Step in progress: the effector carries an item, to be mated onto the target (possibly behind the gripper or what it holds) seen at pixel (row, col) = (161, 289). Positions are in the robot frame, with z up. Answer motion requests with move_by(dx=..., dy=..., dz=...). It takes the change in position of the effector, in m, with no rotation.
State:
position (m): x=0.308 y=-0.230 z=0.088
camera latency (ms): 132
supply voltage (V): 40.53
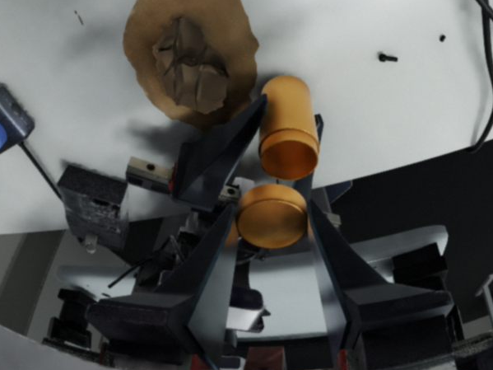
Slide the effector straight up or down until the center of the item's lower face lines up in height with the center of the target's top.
move_by(dx=0.000, dy=0.000, dz=-0.028)
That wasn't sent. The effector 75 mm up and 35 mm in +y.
move_by(dx=0.000, dy=0.035, dz=0.075)
